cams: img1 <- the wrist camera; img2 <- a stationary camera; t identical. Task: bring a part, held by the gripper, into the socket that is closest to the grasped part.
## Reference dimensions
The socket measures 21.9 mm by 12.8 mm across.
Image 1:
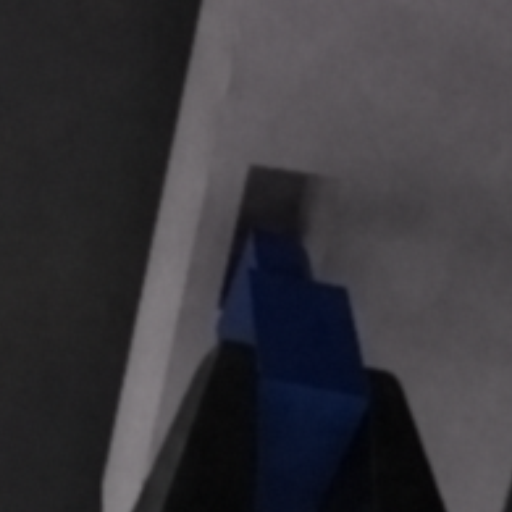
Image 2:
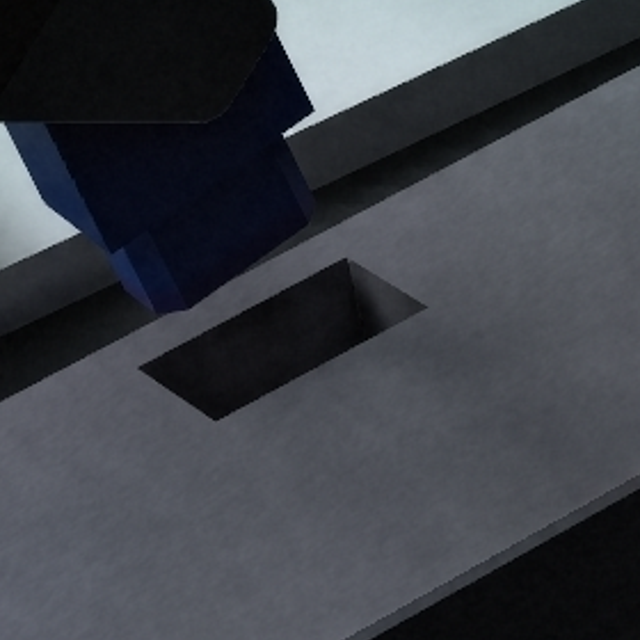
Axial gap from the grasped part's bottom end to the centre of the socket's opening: 8 mm
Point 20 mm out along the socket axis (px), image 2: x=231, y=136
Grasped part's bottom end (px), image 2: x=226, y=250

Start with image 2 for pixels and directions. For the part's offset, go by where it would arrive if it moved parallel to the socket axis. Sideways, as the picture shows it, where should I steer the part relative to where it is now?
Further right

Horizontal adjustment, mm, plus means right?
3 mm

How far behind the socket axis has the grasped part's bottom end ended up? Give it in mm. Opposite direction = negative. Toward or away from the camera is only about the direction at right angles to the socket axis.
+2

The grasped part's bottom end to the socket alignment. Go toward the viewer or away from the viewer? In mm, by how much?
Toward, 2 mm
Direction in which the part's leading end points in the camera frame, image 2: [0.35, 0.73, 0.59]
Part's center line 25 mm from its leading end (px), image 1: x=284, y=447
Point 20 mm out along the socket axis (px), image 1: x=307, y=330
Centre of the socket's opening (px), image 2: x=282, y=337
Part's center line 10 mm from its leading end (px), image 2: x=181, y=160
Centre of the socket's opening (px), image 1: x=278, y=244
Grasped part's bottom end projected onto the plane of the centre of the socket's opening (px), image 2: x=247, y=333
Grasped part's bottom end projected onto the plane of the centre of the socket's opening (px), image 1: x=254, y=251
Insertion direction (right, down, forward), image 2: [0.19, 0.82, 0.54]

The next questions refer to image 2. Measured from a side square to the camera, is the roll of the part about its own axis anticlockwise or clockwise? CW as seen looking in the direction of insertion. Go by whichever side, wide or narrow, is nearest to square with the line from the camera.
Anticlockwise

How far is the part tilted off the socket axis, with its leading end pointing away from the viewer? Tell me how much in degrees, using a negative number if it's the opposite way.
+4

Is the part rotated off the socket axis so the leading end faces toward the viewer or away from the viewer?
Away

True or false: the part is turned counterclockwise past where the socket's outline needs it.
False

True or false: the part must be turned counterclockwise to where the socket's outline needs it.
True

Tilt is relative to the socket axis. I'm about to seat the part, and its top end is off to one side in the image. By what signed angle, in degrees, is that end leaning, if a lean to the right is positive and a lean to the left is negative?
-10°

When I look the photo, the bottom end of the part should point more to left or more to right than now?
left
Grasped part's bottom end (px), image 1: x=263, y=284

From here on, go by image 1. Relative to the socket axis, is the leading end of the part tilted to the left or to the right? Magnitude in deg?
Right, 6°

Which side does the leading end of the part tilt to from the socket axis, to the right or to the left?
Right
